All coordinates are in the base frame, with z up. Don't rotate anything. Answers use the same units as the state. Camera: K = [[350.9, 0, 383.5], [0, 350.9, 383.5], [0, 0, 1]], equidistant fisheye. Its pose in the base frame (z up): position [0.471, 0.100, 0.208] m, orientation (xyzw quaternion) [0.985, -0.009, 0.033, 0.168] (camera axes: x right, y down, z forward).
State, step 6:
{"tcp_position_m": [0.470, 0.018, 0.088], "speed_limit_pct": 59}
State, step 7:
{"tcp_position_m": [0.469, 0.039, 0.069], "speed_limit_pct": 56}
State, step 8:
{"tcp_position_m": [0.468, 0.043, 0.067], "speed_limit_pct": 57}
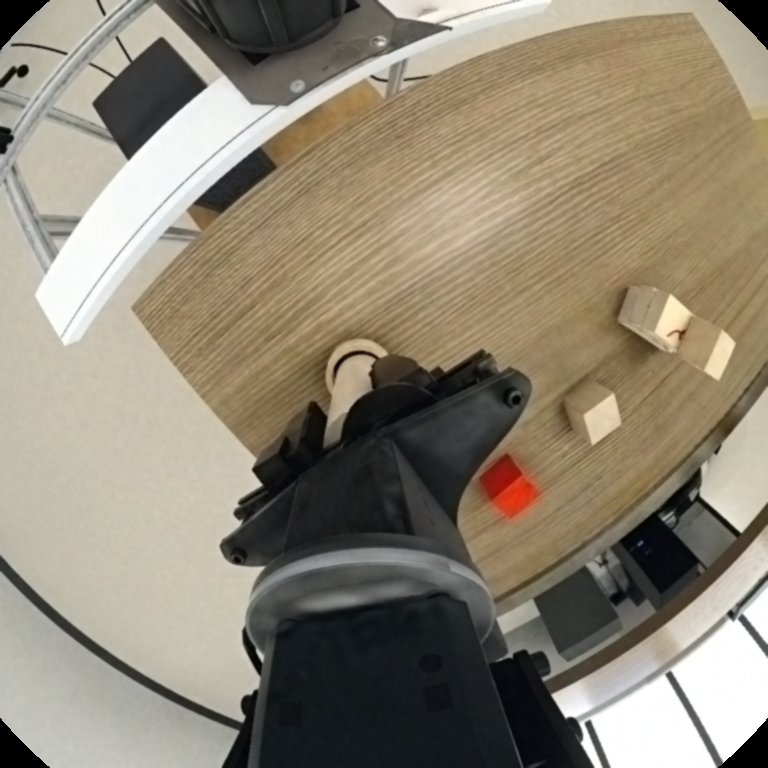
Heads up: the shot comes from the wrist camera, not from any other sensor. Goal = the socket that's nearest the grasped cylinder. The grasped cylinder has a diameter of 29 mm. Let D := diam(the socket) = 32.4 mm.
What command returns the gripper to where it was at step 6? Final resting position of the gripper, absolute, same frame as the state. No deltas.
[0.470, 0.018, 0.088]
